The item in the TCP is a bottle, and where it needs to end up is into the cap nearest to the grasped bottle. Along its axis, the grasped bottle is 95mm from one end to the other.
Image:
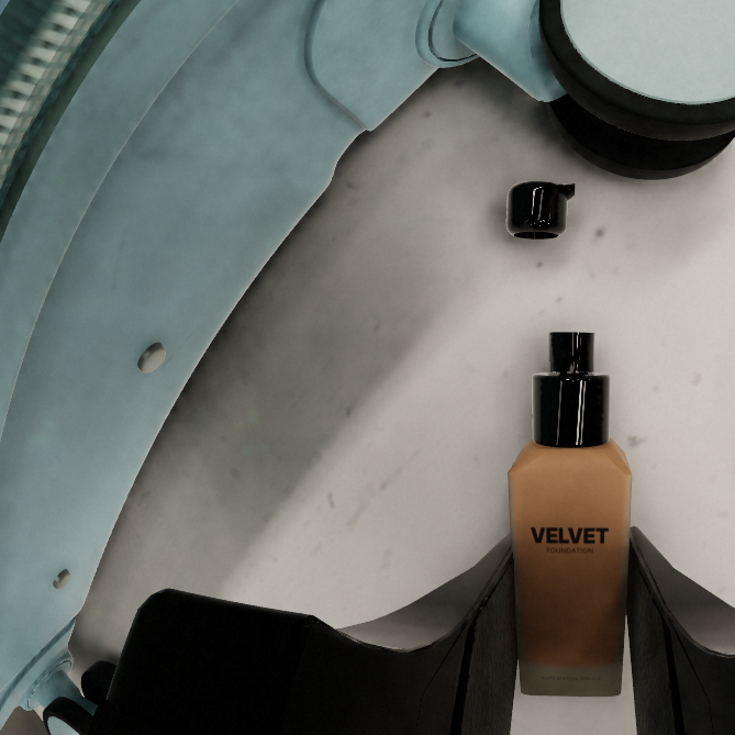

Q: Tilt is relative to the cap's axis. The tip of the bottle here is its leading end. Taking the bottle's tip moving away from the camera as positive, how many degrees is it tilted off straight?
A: 2°
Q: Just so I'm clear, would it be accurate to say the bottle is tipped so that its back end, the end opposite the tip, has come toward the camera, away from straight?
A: Yes
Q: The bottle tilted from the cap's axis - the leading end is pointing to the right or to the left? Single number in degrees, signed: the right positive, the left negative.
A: -1
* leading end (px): [571, 332]
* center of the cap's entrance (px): [536, 235]
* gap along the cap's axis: 24.2 mm
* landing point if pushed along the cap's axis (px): [574, 234]
